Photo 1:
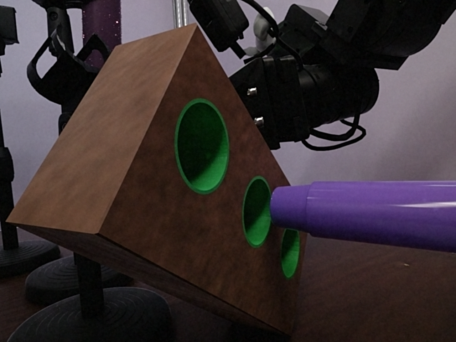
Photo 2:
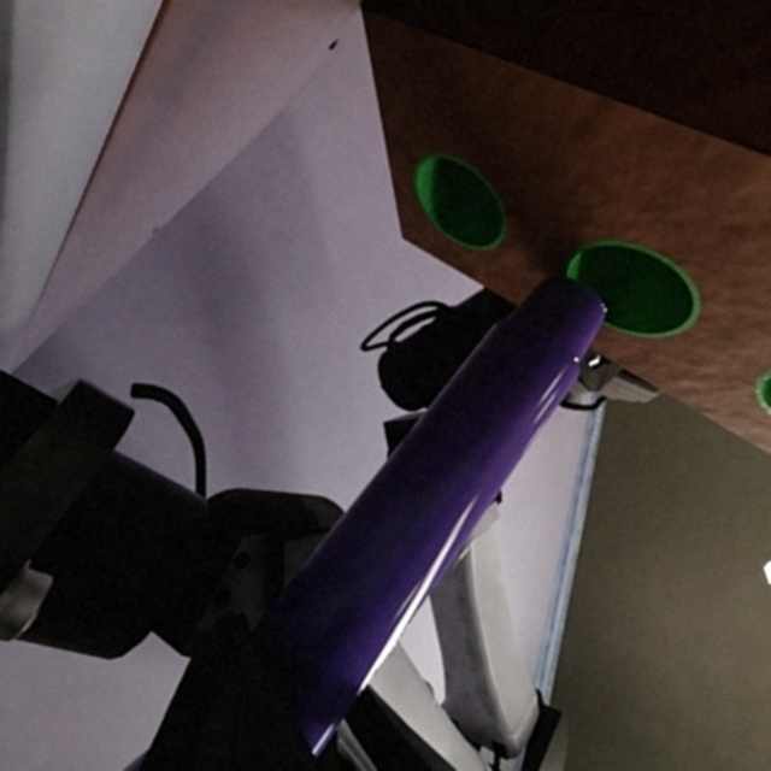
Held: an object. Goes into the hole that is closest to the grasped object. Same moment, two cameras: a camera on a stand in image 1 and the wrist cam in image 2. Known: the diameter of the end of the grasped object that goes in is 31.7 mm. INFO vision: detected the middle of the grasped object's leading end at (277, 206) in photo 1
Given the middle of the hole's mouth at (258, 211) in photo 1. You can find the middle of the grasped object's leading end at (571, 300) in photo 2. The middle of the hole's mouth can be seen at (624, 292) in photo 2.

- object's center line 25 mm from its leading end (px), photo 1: (318, 209)
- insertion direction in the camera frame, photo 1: [-0.86, 0.01, 0.50]
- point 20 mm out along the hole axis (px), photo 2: (588, 340)
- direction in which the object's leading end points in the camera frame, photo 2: [0.62, -0.77, 0.16]
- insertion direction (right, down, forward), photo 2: [0.63, -0.76, 0.15]
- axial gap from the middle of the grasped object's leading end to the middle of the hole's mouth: 5.1 mm
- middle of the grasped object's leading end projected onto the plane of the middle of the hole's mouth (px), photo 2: (579, 289)
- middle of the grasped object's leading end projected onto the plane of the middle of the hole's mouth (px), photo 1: (269, 206)
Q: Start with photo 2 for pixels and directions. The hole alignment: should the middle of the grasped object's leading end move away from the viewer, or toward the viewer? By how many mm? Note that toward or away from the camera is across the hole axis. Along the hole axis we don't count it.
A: 9.7 mm toward
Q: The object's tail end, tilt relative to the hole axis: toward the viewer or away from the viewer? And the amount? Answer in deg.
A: 1 degree toward
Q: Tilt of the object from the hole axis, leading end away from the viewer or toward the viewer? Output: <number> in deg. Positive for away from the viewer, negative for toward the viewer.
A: 1
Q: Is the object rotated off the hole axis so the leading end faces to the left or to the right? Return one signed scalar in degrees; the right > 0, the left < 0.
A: -1
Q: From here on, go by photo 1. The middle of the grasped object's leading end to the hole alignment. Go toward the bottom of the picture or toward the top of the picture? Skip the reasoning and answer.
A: down
